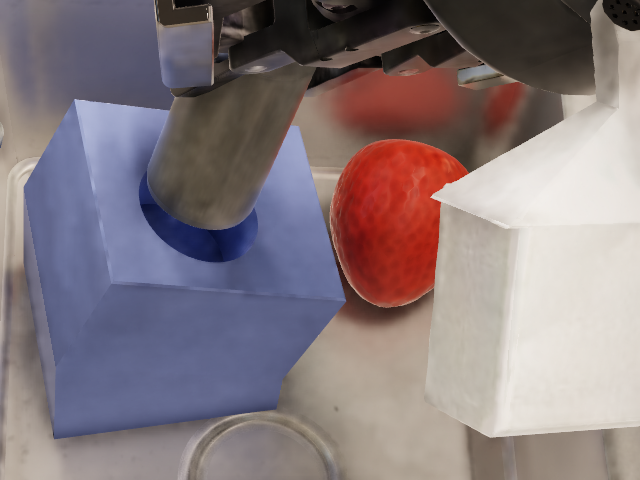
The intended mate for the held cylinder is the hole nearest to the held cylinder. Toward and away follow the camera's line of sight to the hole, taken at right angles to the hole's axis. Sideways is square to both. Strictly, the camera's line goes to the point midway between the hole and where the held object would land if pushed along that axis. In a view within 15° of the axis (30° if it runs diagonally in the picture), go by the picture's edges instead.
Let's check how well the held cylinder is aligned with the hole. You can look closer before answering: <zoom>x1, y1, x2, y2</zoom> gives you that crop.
<zoom>50, 0, 370, 320</zoom>
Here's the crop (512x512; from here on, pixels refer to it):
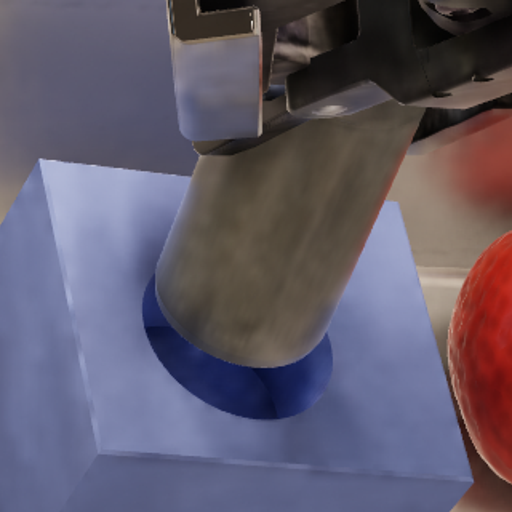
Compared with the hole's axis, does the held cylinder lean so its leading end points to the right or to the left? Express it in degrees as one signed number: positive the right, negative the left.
9
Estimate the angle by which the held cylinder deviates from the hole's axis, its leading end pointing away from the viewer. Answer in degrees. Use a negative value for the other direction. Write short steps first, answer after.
Leading end at (237, 308)
30 mm back along its center line: (297, 166)
If it were straight, that would be at (316, 192)
The difference has a component of 13.3 px away from the viewer
At about 4.46 px/mm, that's 13.3 / 4.46 = 3.0 mm
Its back end leans asin(3.0 / 30) = 6° that way, so its leading end points toward the viewer
Final answer: -6
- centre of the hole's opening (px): (238, 334)
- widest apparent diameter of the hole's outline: 207 px
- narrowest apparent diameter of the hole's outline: 147 px
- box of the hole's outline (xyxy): [142, 250, 332, 419]
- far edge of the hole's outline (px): (279, 274)
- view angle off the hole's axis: 45°
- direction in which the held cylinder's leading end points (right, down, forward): [-0.34, 0.70, 0.62]
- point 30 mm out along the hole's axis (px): (316, 220)
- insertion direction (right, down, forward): [-0.44, 0.57, 0.70]
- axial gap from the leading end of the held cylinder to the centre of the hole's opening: 5.2 mm
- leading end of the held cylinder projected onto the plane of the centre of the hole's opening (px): (224, 327)
